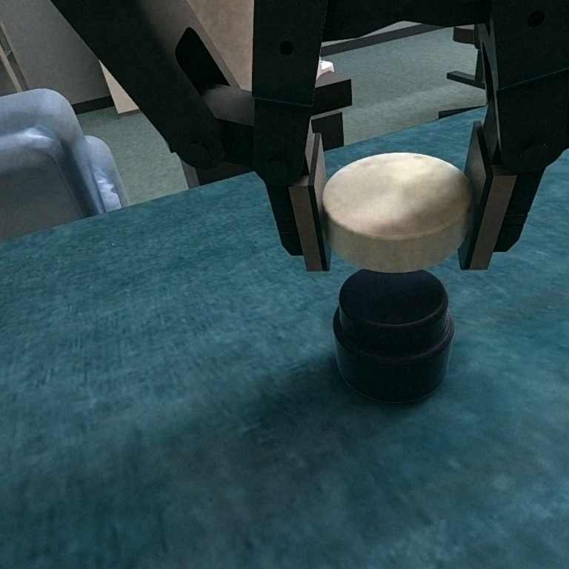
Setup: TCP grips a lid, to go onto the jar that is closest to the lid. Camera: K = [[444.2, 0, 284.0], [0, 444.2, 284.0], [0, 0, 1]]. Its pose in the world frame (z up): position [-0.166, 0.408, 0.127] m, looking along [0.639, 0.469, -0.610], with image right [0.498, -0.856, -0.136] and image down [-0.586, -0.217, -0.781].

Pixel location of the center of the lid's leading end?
(393, 225)

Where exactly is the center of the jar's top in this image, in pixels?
(392, 291)

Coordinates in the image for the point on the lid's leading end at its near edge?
(392, 274)

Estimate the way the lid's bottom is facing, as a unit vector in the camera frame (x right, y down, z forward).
[0.15, 0.69, 0.71]

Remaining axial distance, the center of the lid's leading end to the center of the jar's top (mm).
23.3 mm

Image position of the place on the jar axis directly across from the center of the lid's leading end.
(393, 229)

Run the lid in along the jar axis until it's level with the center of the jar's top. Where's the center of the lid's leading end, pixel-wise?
(392, 287)

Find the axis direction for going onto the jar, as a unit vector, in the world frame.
[0.00, 0.00, -1.00]

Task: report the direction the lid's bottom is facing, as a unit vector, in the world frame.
[0.13, 0.05, -0.99]

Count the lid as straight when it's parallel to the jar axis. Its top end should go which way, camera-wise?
Away from the camera.

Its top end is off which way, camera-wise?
Toward the camera.

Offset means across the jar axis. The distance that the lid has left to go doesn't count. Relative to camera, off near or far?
Far

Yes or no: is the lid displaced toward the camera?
No

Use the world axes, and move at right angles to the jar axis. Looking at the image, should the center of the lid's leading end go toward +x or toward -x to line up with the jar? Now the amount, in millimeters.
1.9 mm -x

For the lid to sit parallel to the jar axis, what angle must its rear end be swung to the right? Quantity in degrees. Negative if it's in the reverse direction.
0

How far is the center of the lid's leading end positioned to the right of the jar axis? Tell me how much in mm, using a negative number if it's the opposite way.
0.1

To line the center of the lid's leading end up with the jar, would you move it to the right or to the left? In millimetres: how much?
0.1 mm left
